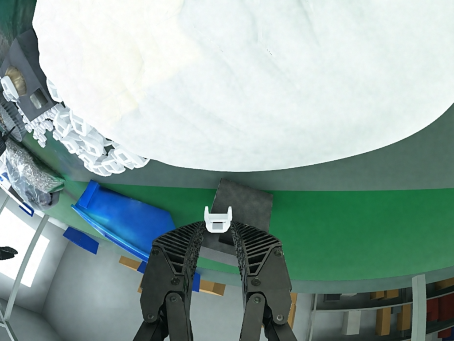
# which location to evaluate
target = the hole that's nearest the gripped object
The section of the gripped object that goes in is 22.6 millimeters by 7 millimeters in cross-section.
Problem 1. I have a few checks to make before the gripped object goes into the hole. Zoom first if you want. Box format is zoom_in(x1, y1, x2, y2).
zoom_in(150, 190, 270, 310)
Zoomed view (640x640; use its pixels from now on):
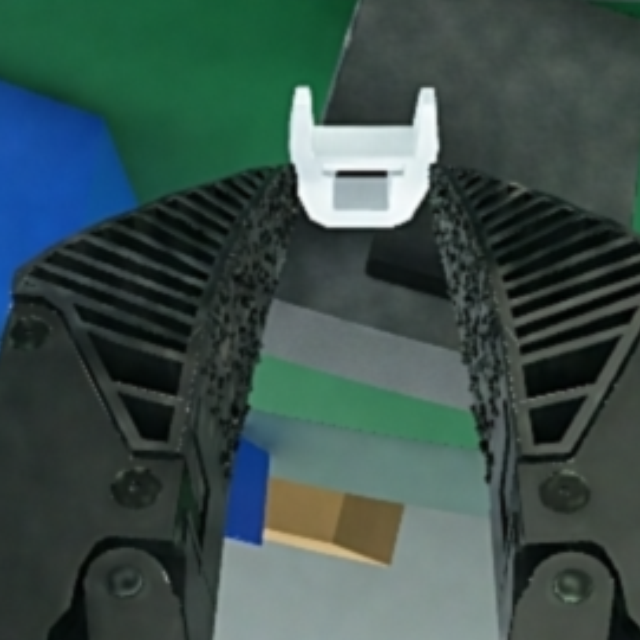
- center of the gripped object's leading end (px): [359, 212]
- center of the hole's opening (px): [440, 270]
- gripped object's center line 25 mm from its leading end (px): [364, 123]
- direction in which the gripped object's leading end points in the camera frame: [-0.07, 0.76, 0.64]
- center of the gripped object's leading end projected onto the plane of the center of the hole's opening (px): [357, 215]
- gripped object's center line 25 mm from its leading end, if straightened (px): [387, 158]
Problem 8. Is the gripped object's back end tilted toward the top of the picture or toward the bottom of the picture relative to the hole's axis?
up
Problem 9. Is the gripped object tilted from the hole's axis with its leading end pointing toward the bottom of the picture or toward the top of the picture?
down
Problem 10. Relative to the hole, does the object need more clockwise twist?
Yes.
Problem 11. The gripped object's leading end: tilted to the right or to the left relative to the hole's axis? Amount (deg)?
right, 8 deg
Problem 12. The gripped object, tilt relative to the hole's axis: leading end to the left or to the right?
right
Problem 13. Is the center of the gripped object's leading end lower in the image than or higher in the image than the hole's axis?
higher
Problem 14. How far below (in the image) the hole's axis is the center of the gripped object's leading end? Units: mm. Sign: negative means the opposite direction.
-8.9
